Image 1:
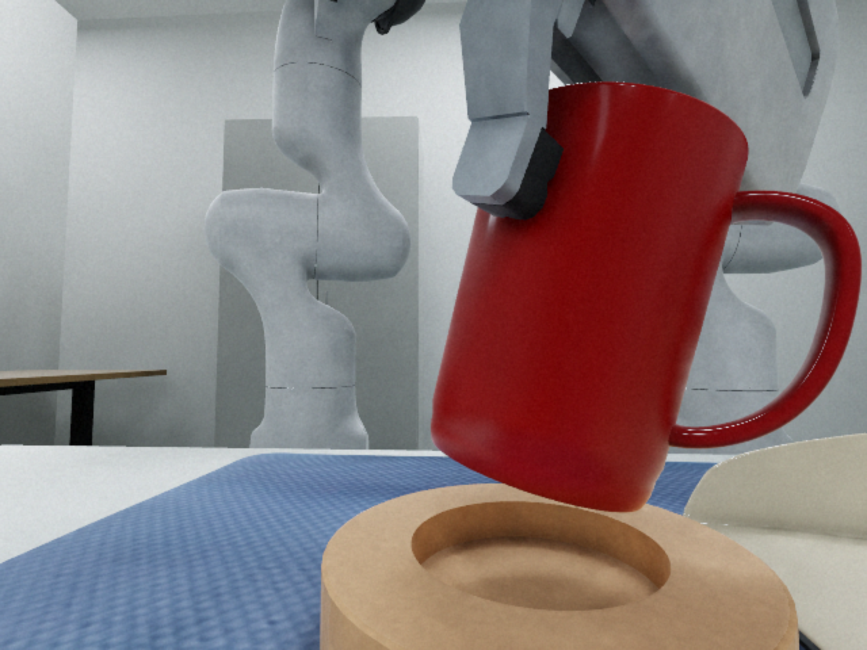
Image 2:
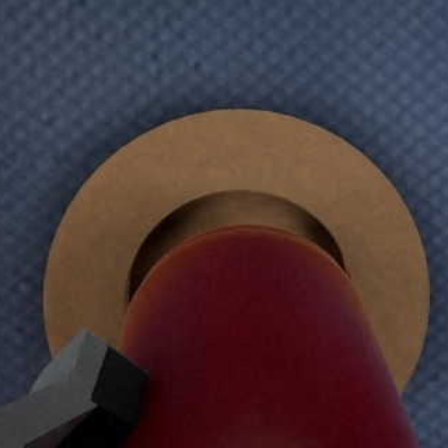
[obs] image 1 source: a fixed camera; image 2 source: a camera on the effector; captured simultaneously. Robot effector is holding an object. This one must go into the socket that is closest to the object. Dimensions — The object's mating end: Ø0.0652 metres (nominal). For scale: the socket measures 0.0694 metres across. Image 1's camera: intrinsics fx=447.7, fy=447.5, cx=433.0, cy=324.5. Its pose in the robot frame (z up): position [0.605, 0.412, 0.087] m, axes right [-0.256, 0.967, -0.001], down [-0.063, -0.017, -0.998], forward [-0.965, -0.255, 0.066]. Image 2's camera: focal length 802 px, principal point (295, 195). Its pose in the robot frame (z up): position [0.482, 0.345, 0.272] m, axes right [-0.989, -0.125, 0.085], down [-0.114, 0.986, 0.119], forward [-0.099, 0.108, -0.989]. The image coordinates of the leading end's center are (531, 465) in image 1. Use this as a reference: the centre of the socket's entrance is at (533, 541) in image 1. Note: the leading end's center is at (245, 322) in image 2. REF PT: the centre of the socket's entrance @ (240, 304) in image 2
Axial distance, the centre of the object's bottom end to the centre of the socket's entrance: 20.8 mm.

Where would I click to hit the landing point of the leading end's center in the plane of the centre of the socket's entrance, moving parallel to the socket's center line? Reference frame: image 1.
(532, 539)
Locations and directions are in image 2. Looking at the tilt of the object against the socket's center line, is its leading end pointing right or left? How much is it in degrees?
0°
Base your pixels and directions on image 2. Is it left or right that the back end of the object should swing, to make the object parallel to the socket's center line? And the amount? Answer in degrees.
0°
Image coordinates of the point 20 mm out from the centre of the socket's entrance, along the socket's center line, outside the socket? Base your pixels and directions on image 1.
(532, 469)
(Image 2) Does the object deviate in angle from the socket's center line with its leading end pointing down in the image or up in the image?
Up
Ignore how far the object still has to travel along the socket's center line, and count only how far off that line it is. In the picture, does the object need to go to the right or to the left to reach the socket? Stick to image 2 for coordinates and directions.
It needs to go to the left.
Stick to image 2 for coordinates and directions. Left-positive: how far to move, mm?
1.1 mm
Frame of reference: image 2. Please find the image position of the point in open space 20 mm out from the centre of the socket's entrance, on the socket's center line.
(241, 322)
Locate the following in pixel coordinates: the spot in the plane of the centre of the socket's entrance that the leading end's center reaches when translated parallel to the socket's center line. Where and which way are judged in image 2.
(244, 303)
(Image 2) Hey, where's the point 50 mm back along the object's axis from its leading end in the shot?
(252, 440)
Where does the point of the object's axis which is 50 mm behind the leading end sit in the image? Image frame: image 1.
(573, 299)
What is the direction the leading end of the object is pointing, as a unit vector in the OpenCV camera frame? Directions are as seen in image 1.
[-0.25, 0.97, -0.04]
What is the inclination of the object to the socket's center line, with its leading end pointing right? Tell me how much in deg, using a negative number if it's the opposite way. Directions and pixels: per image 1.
-15
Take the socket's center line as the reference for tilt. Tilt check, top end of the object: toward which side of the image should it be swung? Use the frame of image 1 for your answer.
Left
